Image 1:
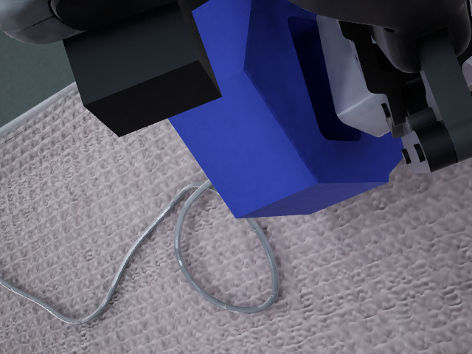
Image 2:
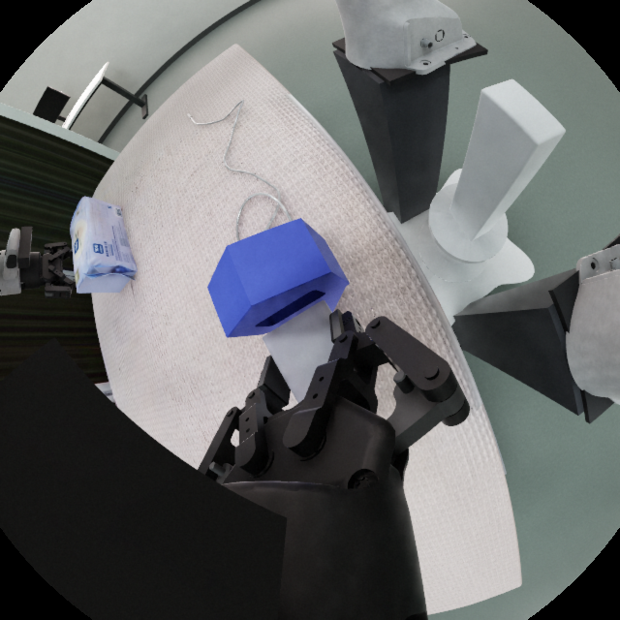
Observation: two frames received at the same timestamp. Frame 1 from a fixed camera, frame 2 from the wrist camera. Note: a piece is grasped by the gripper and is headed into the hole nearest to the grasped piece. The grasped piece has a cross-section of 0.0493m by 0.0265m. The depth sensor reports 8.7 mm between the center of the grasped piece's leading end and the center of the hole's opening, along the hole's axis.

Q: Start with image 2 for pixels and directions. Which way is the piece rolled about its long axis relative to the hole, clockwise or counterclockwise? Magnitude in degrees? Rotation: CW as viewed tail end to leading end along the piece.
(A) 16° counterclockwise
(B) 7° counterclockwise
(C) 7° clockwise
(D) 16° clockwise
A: D
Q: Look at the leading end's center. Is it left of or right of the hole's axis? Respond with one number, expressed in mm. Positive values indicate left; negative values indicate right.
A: 0.5
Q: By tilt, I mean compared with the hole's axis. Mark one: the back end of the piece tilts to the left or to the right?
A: right
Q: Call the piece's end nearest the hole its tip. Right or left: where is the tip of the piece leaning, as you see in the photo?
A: left
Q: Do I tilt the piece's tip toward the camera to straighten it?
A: Yes.
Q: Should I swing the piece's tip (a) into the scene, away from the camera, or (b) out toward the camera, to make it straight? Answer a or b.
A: b
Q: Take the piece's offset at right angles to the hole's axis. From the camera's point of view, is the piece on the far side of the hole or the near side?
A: The far side
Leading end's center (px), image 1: (348, 74)
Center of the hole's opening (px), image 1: (324, 78)
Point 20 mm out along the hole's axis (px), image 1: (366, 57)
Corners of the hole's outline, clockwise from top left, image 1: (284, 14), (327, 22), (363, 141), (322, 139)
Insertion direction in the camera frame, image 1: [-0.72, 0.34, 0.61]
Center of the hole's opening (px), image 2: (290, 309)
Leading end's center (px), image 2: (295, 322)
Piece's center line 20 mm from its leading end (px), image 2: (310, 346)
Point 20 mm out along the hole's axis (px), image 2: (303, 335)
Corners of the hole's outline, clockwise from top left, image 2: (252, 327), (313, 289), (327, 293), (272, 326)
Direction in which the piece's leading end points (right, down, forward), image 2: [-0.50, -0.83, 0.25]
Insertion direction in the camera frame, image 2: [-0.44, -0.87, 0.20]
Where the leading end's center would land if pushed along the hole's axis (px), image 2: (290, 311)
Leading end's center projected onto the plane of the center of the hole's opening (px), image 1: (331, 83)
